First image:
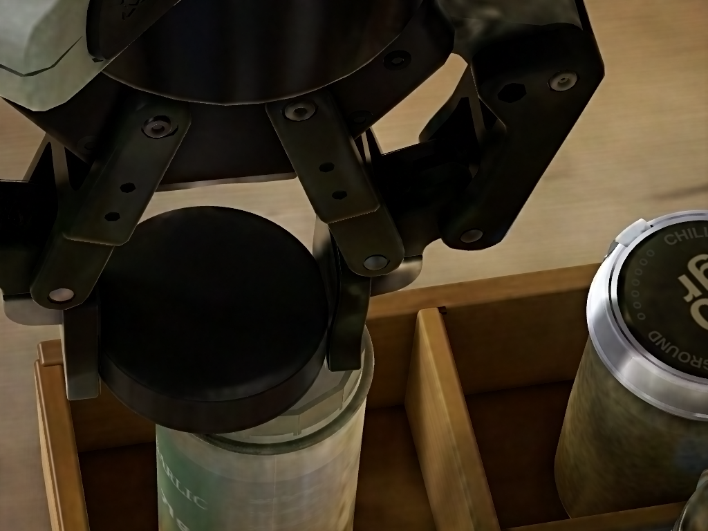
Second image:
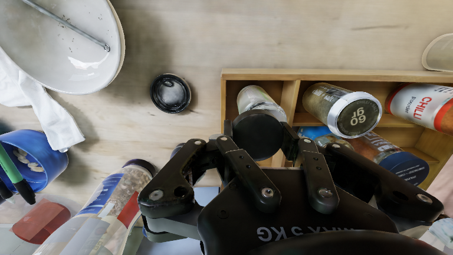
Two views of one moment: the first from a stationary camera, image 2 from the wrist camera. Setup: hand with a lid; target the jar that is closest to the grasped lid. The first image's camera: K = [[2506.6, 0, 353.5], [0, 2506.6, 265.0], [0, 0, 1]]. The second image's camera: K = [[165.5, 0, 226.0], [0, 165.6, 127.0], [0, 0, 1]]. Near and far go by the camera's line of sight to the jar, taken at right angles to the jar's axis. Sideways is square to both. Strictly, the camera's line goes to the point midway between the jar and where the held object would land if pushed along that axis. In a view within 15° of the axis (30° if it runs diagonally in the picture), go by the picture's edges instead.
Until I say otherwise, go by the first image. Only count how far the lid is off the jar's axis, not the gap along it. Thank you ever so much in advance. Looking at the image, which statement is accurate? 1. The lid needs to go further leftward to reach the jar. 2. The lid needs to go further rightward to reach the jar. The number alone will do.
2
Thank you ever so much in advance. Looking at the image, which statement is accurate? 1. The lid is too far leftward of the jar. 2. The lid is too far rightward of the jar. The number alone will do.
1
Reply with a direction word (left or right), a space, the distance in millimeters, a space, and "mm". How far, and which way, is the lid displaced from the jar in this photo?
left 11.4 mm
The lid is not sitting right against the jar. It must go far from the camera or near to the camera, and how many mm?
Far from the camera, by 4.9 mm.
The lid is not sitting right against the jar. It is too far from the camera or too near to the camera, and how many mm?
Too near to the camera, by 4.9 mm.
